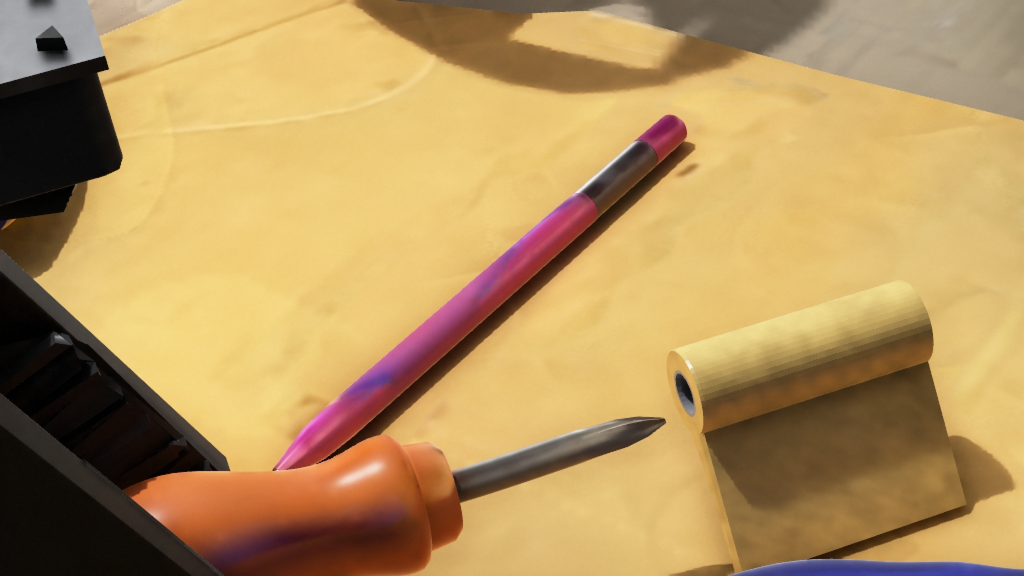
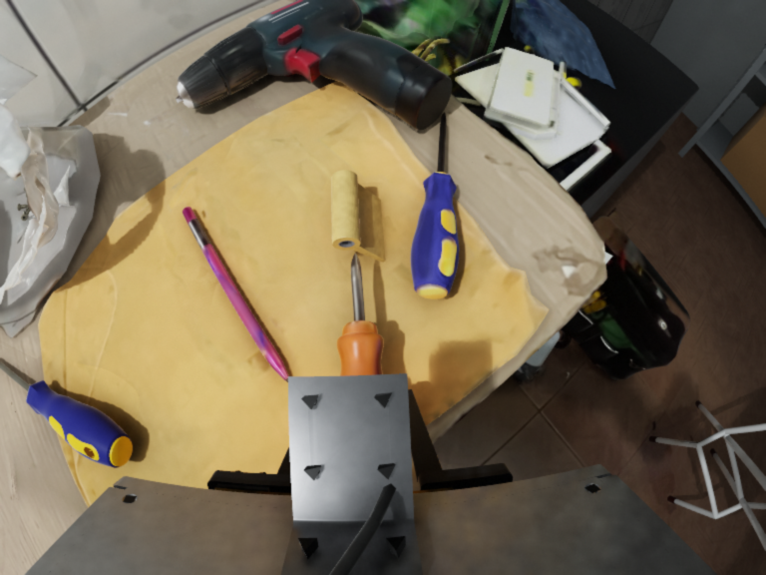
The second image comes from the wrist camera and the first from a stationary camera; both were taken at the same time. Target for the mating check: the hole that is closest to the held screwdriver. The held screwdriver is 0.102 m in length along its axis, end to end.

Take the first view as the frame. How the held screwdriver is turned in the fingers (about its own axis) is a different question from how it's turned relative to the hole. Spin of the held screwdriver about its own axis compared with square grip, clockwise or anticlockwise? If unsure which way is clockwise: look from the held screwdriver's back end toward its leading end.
anticlockwise
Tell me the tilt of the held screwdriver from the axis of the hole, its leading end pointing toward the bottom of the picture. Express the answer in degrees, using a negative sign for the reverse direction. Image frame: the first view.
1
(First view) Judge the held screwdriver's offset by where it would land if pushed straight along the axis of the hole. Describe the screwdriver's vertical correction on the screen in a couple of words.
Move it up
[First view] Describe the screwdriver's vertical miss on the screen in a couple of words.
Too far down
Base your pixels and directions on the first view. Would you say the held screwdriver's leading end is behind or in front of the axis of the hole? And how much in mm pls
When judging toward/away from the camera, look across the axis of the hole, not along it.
in front, 3.2 mm
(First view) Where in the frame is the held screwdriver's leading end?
(664, 420)
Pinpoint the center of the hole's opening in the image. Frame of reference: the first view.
(684, 392)
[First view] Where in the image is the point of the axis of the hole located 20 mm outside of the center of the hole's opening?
(579, 426)
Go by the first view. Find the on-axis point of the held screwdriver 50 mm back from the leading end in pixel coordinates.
(389, 504)
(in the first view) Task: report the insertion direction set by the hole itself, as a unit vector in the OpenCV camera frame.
[0.93, -0.27, 0.23]
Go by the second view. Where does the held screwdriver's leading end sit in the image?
(355, 253)
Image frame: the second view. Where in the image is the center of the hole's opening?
(346, 244)
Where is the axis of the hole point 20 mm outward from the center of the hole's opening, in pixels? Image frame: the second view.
(347, 278)
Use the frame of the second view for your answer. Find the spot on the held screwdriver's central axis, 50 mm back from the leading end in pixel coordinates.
(359, 344)
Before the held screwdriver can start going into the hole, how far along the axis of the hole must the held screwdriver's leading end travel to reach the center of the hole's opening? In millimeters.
5.9 mm
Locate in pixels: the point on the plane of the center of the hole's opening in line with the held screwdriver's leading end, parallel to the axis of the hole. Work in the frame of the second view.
(355, 243)
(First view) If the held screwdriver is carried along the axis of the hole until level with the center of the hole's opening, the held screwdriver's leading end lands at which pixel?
(695, 410)
